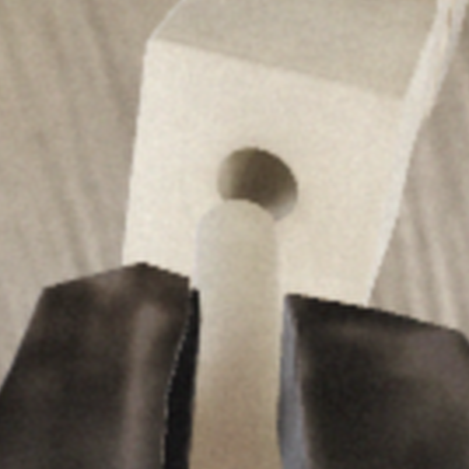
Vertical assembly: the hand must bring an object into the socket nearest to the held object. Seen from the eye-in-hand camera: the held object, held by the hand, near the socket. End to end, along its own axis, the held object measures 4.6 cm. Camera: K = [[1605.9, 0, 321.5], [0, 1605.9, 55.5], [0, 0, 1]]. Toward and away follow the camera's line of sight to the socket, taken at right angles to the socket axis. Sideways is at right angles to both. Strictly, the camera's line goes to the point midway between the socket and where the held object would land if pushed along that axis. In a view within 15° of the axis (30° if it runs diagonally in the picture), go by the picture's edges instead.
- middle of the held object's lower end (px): (236, 234)
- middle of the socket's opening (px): (257, 186)
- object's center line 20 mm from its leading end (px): (234, 341)
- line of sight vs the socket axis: 31 degrees
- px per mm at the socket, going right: 9.0
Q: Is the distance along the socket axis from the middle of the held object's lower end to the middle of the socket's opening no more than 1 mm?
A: no
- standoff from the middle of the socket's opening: 11 mm
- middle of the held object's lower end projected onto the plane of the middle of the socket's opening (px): (262, 185)
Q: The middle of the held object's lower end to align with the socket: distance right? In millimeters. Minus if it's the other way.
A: -1
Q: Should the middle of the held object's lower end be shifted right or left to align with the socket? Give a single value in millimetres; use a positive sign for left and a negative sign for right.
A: 1
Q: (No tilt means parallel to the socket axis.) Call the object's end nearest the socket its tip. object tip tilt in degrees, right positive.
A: -13
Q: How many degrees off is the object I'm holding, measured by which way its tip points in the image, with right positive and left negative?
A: -13°
